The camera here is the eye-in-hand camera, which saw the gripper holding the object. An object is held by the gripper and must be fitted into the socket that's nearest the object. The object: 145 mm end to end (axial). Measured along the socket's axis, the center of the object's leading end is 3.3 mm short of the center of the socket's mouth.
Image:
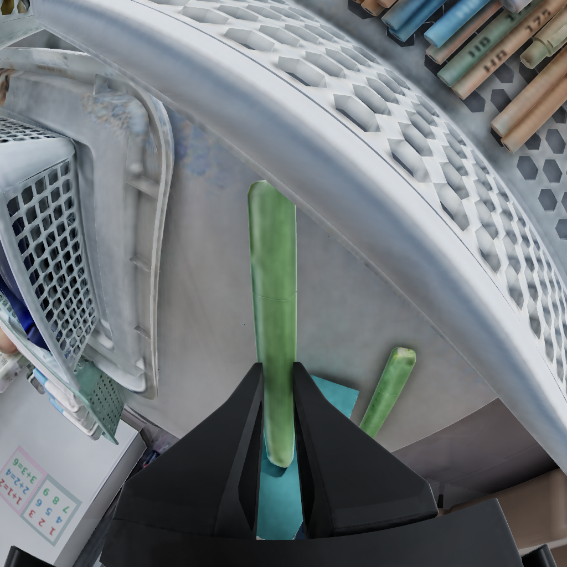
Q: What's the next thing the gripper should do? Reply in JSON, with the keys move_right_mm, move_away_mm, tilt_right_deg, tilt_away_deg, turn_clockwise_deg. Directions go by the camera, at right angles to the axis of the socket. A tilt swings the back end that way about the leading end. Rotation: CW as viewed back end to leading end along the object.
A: {"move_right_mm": -5.5, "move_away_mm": 0.2, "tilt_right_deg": -2, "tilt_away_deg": -12, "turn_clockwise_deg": 0}
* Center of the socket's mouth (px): [271, 463]
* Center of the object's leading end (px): [280, 460]
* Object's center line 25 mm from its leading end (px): [279, 436]
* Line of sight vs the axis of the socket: 18°
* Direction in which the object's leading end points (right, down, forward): [0.01, 0.91, 0.41]
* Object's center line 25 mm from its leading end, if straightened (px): [279, 445]
